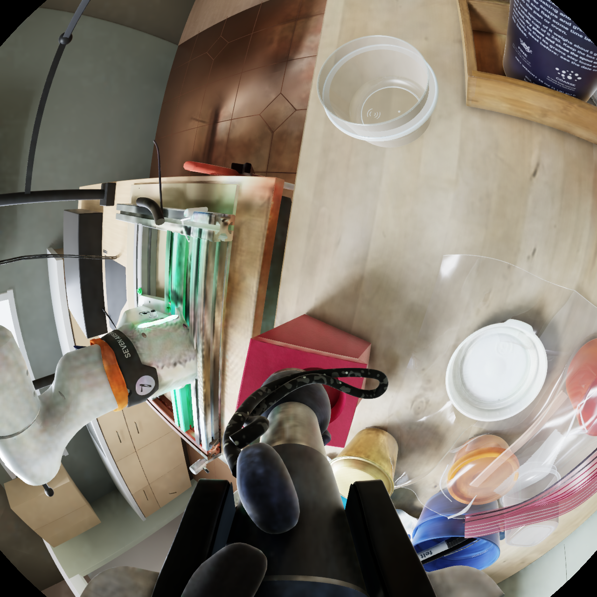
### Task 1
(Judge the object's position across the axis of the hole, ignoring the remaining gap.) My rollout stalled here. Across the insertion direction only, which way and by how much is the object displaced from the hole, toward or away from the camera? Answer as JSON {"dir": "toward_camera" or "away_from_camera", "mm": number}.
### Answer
{"dir": "toward_camera", "mm": 8.4}
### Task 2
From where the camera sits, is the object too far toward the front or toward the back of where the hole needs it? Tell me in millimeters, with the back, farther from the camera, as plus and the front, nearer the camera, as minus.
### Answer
-8.4 mm
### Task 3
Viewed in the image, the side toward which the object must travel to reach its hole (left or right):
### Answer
Right
